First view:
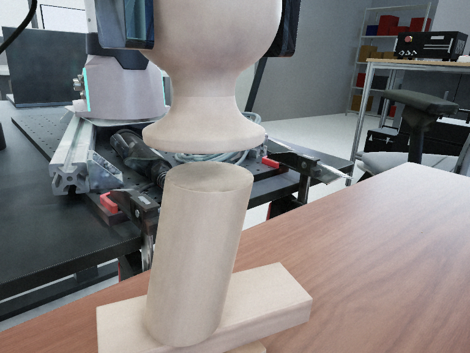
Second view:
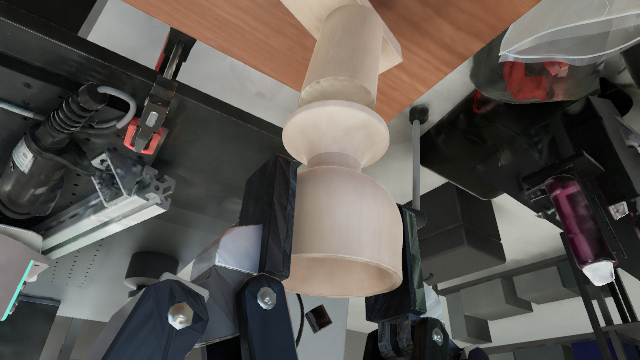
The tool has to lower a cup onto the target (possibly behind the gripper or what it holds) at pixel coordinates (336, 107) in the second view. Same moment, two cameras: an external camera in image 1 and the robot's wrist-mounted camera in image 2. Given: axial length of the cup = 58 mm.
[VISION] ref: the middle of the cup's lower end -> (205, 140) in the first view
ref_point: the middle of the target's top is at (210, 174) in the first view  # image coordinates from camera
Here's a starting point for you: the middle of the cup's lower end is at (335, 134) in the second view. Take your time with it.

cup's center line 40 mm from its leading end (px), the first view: (202, 11)
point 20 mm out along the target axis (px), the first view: (211, 118)
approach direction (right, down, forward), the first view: [-0.06, 0.93, 0.36]
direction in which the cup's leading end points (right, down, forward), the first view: [-0.01, 0.95, 0.31]
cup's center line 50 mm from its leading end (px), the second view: (329, 257)
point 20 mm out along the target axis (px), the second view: (336, 146)
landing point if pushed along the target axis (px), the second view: (335, 111)
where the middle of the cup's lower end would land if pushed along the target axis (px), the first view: (204, 173)
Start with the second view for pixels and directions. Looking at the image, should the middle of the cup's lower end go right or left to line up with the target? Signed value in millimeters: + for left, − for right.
-0.2
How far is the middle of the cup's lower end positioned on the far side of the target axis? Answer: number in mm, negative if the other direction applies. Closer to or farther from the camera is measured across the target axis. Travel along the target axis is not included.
+2.2
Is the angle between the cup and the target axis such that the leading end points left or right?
right
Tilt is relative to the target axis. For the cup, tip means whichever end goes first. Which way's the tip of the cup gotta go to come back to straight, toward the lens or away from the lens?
Away
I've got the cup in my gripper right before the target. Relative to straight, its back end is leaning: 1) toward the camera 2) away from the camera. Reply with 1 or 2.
2
